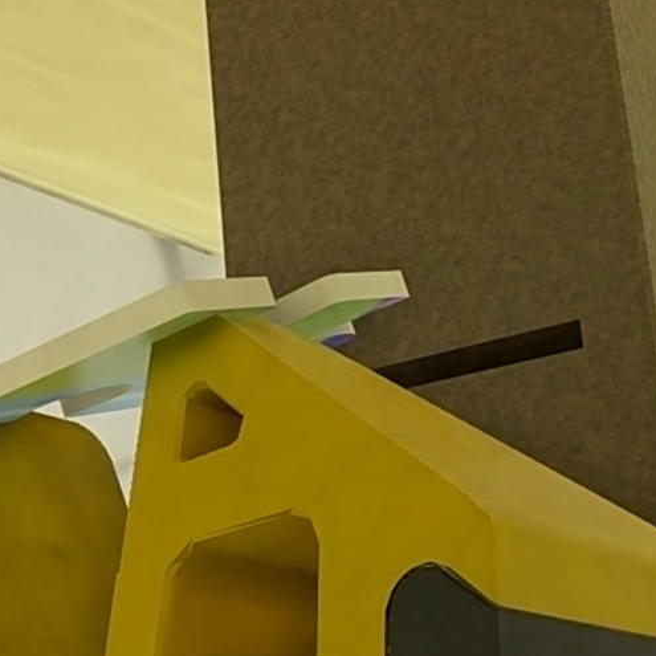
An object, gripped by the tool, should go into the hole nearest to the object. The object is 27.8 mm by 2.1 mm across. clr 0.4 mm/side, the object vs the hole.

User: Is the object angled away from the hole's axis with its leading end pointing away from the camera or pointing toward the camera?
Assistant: away

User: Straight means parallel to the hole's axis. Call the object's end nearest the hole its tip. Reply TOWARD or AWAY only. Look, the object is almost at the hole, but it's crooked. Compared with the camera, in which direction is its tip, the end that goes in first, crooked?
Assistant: AWAY

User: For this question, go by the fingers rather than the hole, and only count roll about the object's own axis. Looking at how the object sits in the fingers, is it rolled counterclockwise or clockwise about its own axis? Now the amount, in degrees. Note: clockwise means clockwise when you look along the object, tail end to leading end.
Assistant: clockwise, 1°

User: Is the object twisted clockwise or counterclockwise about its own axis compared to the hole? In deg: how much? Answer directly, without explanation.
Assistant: counterclockwise, 7°

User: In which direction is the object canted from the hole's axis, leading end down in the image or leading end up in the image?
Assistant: up

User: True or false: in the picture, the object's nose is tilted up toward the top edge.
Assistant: True

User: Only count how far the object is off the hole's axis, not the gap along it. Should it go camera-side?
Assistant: No.

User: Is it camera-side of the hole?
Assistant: Yes.
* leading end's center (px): (328, 336)
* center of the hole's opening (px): (442, 366)
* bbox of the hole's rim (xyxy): [318, 319, 583, 408]
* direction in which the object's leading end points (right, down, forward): [0.63, -0.07, 0.77]
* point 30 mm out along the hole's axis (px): (266, 305)

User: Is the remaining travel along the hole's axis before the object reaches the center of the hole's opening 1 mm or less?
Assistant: no
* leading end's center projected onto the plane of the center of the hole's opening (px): (454, 379)
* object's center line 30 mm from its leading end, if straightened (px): (102, 260)
